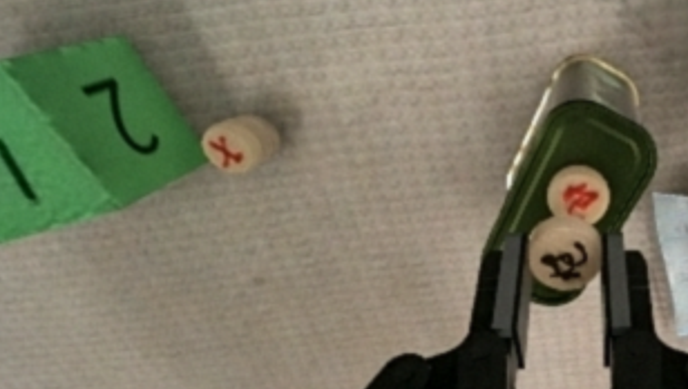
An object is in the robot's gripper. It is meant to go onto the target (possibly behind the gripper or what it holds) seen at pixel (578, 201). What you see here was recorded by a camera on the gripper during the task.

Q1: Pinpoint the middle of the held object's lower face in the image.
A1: (566, 245)
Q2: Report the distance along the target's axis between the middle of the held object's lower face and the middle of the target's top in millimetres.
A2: 38 mm
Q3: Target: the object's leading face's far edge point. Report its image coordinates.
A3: (564, 274)
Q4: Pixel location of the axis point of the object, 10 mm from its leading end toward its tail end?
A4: (565, 261)
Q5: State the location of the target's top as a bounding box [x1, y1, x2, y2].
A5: [548, 174, 607, 228]
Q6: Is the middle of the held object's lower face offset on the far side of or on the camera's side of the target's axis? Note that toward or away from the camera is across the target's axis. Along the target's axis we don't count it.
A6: camera's side
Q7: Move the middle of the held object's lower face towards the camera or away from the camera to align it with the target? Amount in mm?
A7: away, 2 mm
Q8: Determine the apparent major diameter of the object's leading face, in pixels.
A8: 71 px
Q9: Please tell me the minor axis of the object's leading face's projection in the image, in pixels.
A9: 61 px
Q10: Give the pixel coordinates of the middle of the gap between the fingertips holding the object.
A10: (564, 267)
